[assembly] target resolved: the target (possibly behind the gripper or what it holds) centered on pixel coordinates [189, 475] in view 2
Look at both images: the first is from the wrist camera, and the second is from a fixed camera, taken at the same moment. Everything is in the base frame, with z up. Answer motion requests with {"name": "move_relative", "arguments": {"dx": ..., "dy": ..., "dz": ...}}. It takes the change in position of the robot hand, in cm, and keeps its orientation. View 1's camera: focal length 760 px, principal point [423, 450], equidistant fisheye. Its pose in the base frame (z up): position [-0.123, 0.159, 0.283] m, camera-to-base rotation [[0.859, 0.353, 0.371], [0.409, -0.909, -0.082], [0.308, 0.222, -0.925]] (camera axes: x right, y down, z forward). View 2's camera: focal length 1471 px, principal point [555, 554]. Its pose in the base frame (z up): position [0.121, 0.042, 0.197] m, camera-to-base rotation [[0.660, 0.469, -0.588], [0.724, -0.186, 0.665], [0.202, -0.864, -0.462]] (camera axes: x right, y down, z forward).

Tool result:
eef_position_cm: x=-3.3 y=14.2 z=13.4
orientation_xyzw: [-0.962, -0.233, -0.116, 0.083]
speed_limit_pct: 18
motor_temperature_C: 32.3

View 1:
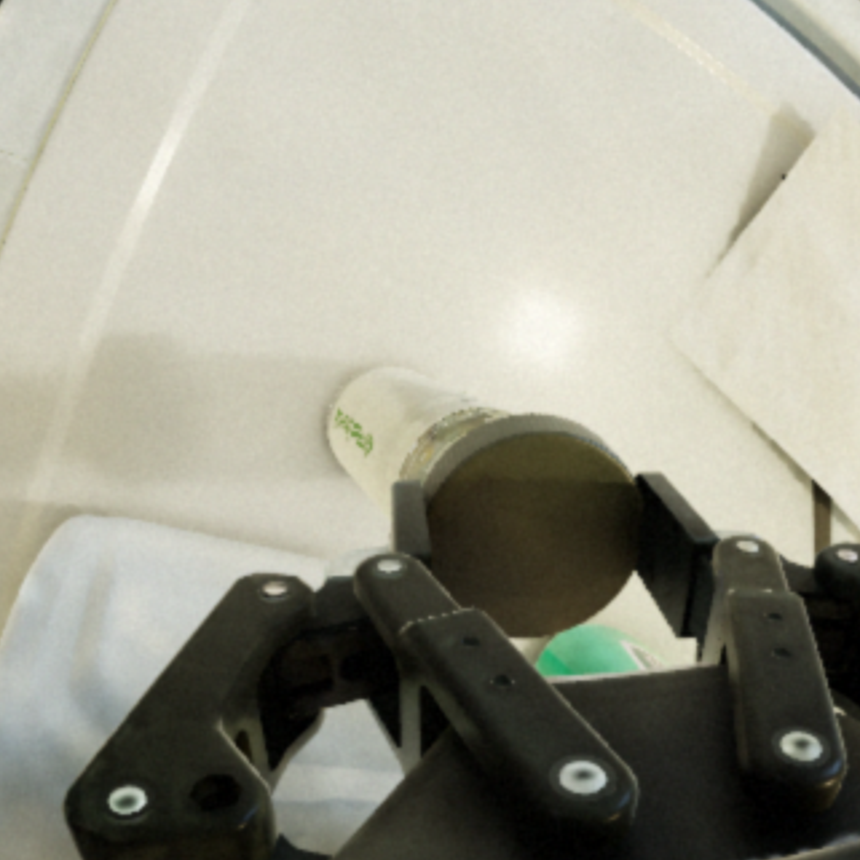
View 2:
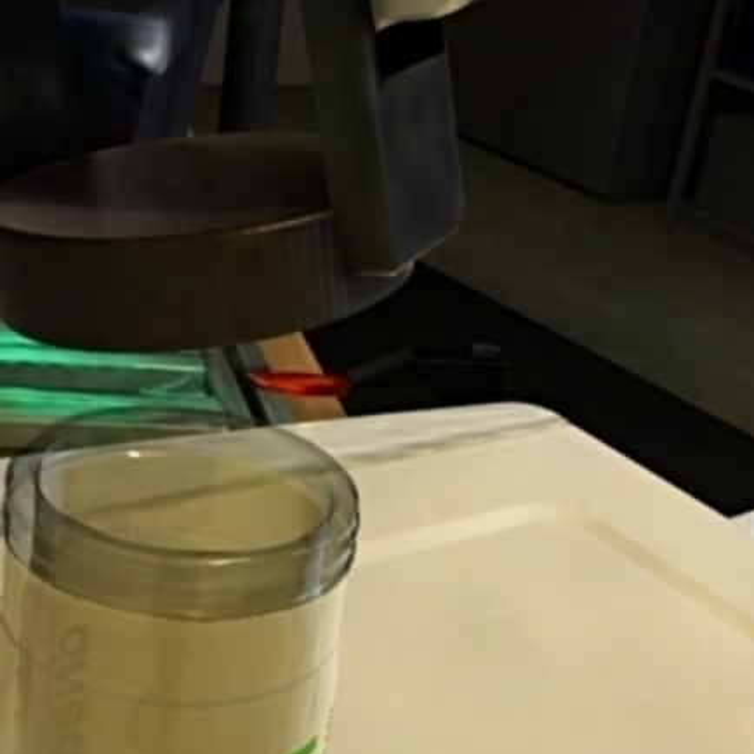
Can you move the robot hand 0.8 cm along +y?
{"name": "move_relative", "arguments": {"dx": 0.0, "dy": 0.8, "dz": 0.0}}
